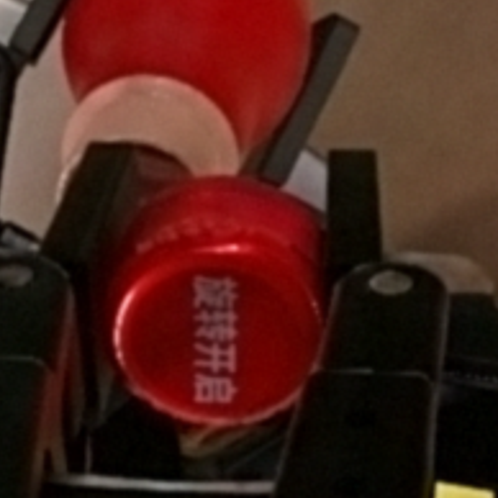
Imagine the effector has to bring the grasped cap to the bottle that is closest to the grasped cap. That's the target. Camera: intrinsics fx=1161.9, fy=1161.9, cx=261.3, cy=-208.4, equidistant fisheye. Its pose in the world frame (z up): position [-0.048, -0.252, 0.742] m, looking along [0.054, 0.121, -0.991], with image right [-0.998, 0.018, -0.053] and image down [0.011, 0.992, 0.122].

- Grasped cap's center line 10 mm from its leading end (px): (220, 303)
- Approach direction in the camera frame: [0.05, -0.12, 0.99]
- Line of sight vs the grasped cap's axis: 28 deg
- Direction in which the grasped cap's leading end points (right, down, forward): [0.03, -0.07, 1.00]
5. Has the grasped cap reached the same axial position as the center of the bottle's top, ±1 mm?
No
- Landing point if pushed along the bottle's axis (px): (235, 206)
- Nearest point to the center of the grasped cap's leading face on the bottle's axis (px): (112, 269)
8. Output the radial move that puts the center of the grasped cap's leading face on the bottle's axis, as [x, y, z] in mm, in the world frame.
[15.1, 0.9, 0.0]
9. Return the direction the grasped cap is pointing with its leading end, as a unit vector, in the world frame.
[0.02, 0.05, -1.00]
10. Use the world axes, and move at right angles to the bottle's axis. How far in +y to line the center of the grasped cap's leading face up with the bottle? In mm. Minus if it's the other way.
0.9
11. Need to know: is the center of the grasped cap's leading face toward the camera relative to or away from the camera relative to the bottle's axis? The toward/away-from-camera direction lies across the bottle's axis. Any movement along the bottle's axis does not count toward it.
Toward
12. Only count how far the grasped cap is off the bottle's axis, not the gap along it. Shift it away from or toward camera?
Away
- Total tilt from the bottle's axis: 3 deg
